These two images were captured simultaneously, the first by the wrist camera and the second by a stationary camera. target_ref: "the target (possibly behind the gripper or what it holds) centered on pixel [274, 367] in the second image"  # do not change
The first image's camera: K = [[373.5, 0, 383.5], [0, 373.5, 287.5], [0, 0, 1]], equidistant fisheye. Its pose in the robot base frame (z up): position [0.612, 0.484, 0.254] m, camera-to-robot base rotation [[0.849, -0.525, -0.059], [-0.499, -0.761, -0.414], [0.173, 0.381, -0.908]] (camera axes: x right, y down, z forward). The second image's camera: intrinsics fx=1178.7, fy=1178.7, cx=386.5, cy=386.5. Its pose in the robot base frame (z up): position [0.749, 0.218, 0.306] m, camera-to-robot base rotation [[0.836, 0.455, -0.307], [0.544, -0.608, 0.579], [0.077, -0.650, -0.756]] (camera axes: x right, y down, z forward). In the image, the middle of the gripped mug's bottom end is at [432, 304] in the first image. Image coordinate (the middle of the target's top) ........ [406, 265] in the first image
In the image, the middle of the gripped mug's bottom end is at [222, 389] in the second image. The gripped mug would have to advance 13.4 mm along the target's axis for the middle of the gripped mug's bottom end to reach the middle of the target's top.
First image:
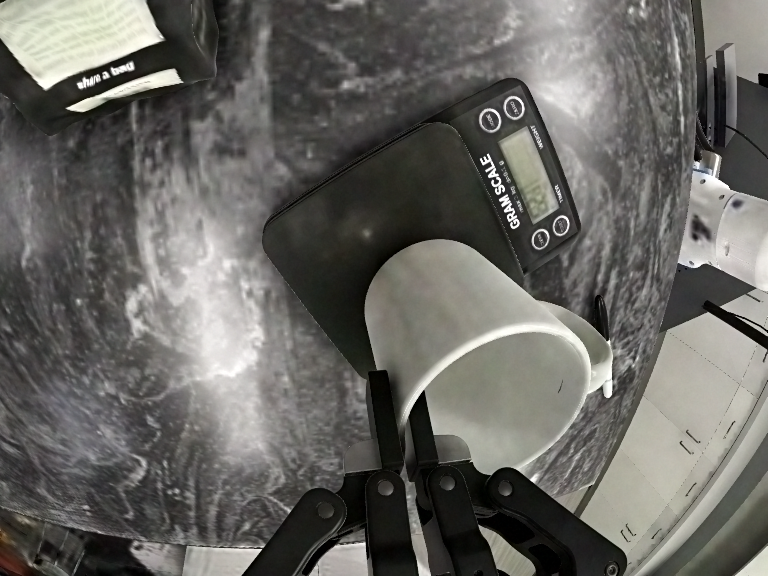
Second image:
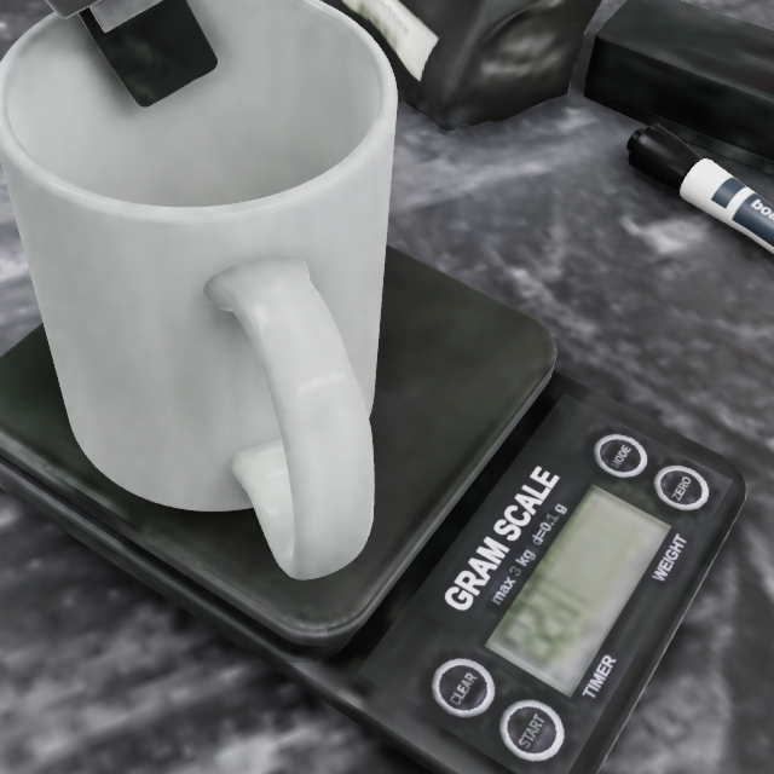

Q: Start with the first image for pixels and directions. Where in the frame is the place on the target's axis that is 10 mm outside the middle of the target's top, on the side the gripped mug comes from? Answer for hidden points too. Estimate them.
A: [410, 270]
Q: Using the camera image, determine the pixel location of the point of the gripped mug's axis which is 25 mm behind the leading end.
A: [445, 325]
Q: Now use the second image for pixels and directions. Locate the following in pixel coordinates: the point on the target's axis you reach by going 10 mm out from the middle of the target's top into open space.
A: [274, 343]
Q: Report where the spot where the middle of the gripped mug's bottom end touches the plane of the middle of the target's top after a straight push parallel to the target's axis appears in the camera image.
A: [224, 421]
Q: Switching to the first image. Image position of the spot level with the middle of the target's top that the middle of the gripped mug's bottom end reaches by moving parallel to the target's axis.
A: [426, 295]
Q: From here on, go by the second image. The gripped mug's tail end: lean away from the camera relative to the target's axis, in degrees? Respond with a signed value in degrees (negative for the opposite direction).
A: 0
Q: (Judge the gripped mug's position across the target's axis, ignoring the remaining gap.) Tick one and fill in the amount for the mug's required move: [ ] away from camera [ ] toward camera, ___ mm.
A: Away from camera, 19 mm
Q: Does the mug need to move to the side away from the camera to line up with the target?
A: Yes
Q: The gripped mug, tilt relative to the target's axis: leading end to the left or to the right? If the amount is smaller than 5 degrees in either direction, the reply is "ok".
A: ok
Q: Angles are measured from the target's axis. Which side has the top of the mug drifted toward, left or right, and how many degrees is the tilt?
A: Left, 2°
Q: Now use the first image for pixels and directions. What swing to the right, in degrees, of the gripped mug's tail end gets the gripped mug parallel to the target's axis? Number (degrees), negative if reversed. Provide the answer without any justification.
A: 0
